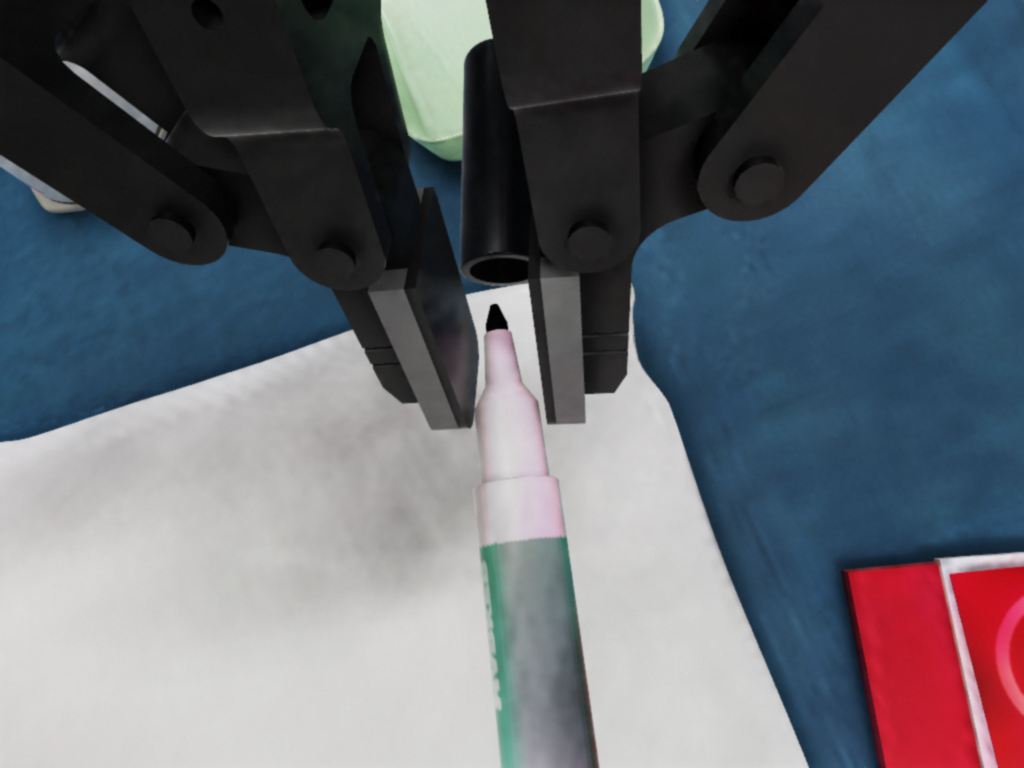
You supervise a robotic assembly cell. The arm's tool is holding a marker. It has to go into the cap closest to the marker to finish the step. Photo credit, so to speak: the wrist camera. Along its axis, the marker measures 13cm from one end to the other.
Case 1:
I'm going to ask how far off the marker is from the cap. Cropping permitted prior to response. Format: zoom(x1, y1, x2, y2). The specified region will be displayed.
zoom(370, 210, 600, 440)
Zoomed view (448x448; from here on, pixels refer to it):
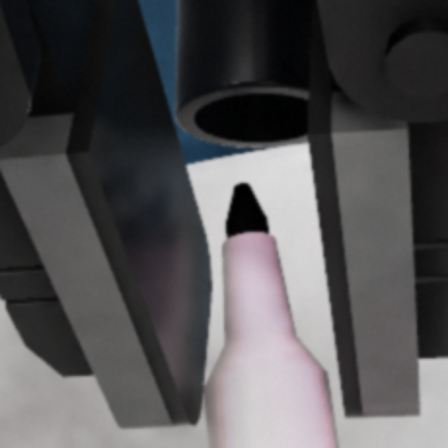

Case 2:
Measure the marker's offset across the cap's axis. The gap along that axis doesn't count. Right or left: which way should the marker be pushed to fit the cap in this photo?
It should be pushed to the right.

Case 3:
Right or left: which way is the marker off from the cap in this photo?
It's off to the left.

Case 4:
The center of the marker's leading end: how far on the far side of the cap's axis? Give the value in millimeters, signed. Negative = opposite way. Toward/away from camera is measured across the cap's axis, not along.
+6.1

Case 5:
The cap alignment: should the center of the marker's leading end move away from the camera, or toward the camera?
toward

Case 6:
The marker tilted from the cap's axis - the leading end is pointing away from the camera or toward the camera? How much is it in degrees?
away, 7°

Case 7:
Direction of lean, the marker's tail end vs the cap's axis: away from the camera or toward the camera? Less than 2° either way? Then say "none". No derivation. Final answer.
toward

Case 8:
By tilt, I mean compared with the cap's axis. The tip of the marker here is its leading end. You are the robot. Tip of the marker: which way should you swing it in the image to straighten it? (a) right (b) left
a

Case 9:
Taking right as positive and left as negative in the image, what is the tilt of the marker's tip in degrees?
-6°
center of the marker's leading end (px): [242, 186]
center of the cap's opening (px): [260, 119]
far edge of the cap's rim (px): [260, 142]
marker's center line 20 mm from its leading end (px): [265, 382]
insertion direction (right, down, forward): [-0.02, -0.98, 0.20]
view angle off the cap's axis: 69°
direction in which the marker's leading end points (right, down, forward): [-0.12, -0.94, 0.31]

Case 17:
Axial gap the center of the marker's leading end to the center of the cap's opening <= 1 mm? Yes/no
no
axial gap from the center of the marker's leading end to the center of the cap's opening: 4.5 mm
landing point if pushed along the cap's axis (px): [241, 142]
